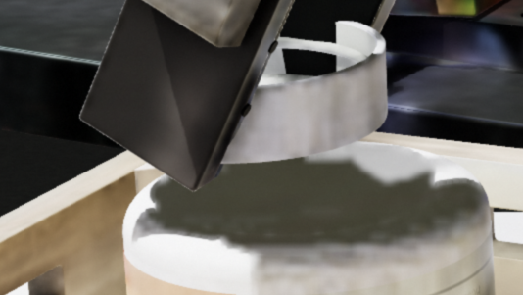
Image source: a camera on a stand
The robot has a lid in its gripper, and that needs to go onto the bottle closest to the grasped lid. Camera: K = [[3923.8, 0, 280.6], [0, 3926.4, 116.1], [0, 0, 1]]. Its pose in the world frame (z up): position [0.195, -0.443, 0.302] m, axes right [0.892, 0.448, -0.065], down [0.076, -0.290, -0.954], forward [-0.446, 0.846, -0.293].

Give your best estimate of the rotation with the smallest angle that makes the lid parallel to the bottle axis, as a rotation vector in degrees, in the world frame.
[0, 0, 0]
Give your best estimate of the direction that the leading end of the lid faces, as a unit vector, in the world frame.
[0.00, 0.00, -1.00]
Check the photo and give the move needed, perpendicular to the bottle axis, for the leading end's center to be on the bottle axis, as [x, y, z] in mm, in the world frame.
[6.5, 1.7, 0.0]
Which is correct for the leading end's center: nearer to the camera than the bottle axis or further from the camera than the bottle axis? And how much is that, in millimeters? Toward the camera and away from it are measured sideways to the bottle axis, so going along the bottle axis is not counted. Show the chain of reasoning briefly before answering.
Leading end at (256, 123), bottle at (304, 189)
Gap along the axis ≈ 10.3 mm
Pushed straight on, it lands at (260, 188)
Its miss has a component of 3.2 px further from the camera
Scale that way ≈ 2.07 px/mm
Offset = 3.2 / 2.07 = 1.5 mm
So: further, 1.5 mm
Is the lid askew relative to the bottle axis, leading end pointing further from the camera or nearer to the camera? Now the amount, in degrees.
0°
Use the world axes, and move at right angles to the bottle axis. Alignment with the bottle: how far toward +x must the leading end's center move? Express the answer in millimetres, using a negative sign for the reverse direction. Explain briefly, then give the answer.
Move to the right ≈ 6.5 mm, along [0.88, 0.47, 0.00]
Move further from the camera ≈ -1.5 mm, along [-0.47, 0.88, 0.00]
x: 6.5 × 0.88 + -1.5 × -0.47 = 6.4 mm
So: +6.4
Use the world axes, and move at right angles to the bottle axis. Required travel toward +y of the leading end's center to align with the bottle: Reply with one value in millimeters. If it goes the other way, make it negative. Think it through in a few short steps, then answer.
Move to the right ≈ 6.5 mm, along [0.88, 0.47, 0.00]
Move further from the camera ≈ -1.5 mm, along [-0.47, 0.88, 0.00]
y: 6.5 × 0.47 + -1.5 × 0.88 = 1.7 mm
So: +1.7
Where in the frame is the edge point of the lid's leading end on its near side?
(258, 163)
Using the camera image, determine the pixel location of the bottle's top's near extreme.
(309, 245)
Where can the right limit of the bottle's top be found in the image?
(477, 177)
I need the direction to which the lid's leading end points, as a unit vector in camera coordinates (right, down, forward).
[0.07, 0.95, 0.29]
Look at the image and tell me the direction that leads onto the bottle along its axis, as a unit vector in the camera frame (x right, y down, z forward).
[0.06, 0.95, 0.29]
